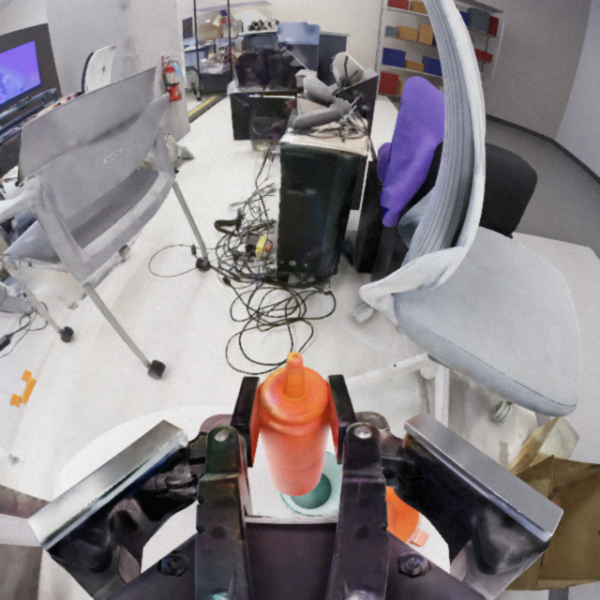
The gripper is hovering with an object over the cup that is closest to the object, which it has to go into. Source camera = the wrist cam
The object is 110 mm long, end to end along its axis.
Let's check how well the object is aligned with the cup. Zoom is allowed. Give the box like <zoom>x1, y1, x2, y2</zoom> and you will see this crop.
<zoom>200, 330, 400, 530</zoom>
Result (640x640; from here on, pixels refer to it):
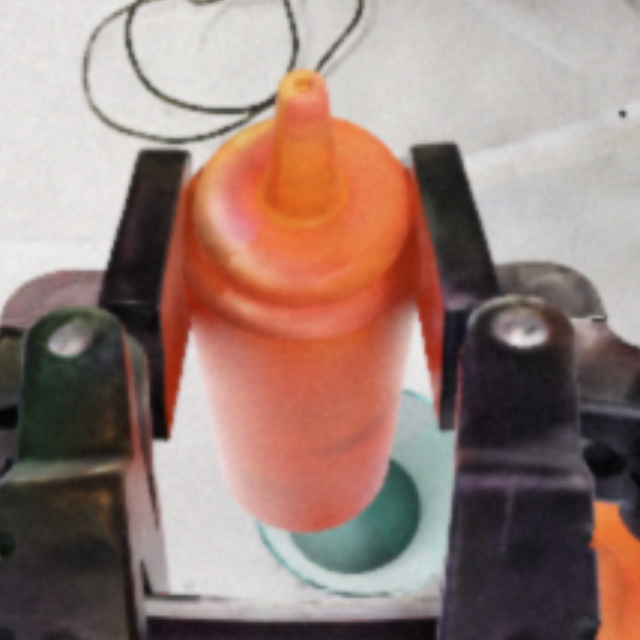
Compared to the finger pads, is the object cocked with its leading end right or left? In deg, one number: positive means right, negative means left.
-3
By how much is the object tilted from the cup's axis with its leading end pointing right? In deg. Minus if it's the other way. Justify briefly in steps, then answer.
Leading end at (303, 456)
50 mm back along its center line: (309, 364)
If it were straight, that would be at (305, 413)
The difference has a component of 4.0 px right
At about 6.36 px/mm, that's 4.0 / 6.36 = 0.6 mm
Its tail end leans asin(0.6 / 50) = 1° that way, so its leading end points left
So: -1
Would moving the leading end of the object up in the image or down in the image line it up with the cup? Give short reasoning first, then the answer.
Leading end at (303, 456), cup at (368, 489)
Gap along the axis ≈ 4.7 mm
Pushed straight in, it lands at (303, 458)
Its miss has a component of 30.7 px up in the image
Scale that way ≈ 4.58 px/mm
Offset = 30.7 / 4.58 = 6.7 mm
So: down
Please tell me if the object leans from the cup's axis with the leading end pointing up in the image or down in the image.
down
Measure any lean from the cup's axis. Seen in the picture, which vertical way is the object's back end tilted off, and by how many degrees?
Up, 10°
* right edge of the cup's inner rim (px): (479, 485)
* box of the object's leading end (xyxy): [220, 382, 386, 533]
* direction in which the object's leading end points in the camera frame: [-0.03, 0.77, 0.64]
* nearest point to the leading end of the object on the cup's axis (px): (369, 487)
